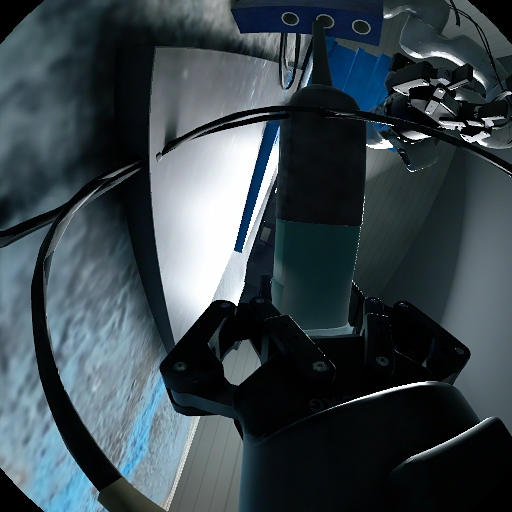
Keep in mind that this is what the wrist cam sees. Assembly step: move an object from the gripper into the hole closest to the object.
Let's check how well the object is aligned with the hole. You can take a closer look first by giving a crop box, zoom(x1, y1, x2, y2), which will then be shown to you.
zoom(270, 0, 370, 100)
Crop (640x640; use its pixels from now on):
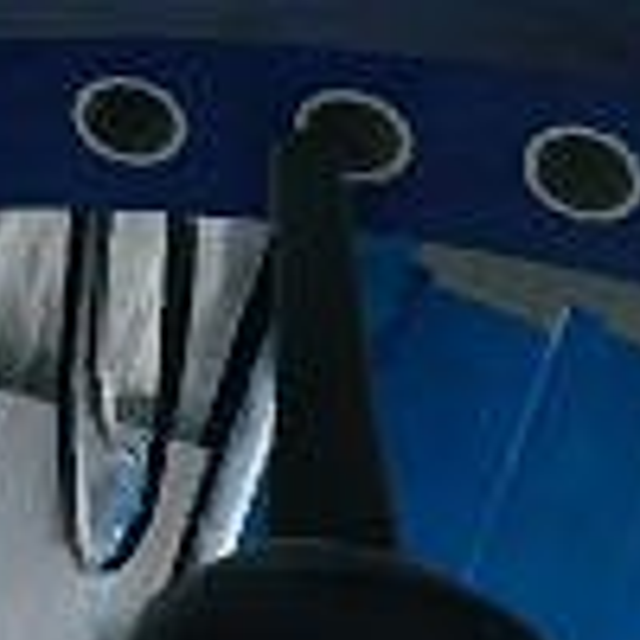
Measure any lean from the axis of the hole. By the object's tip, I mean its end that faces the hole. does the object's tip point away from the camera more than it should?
no
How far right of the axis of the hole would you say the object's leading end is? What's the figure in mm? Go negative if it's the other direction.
-4.2
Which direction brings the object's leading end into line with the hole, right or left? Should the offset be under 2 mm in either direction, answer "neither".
right
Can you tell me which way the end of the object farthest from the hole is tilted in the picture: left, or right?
Right
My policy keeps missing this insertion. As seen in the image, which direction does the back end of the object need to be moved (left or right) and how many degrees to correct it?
Left, 18 degrees
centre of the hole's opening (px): [352, 136]
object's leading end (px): [305, 147]
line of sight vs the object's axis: 47 deg
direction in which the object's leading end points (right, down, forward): [0.03, -0.96, -0.27]
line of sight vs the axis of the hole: 30 deg
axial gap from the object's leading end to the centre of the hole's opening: 5.6 mm
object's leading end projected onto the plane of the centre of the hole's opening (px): [314, 128]
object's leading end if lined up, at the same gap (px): [344, 156]
